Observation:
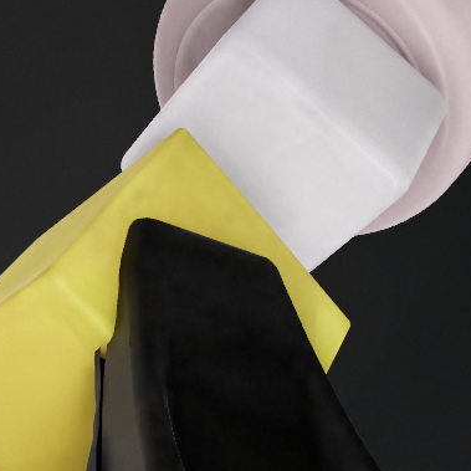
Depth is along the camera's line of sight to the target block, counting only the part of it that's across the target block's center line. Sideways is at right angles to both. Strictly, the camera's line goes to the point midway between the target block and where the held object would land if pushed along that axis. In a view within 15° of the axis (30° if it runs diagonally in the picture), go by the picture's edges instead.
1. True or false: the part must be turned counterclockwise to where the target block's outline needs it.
True

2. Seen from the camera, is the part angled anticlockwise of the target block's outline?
No

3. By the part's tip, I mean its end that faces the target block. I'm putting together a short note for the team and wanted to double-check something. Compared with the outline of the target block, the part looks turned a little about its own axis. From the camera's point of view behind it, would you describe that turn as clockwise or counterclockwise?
Clockwise

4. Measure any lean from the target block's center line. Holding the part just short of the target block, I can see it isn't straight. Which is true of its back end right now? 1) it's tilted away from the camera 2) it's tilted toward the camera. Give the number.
2

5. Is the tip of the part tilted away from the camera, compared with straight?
Yes

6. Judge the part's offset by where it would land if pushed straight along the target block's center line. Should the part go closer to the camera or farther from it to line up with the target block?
Closer

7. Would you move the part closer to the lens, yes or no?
Yes

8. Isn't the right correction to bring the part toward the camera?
Yes
